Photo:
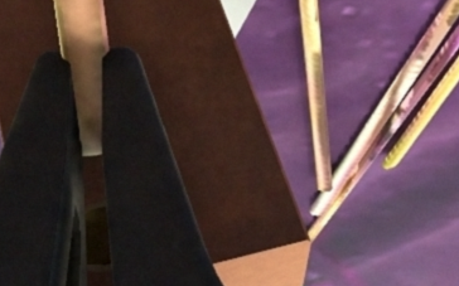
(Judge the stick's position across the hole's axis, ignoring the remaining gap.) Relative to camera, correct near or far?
Near
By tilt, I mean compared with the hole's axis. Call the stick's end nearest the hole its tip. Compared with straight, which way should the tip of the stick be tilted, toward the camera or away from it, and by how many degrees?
Away from the camera, 3°
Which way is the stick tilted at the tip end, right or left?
Right
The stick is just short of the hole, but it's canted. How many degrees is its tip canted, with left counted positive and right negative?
-2°
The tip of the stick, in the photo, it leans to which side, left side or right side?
right
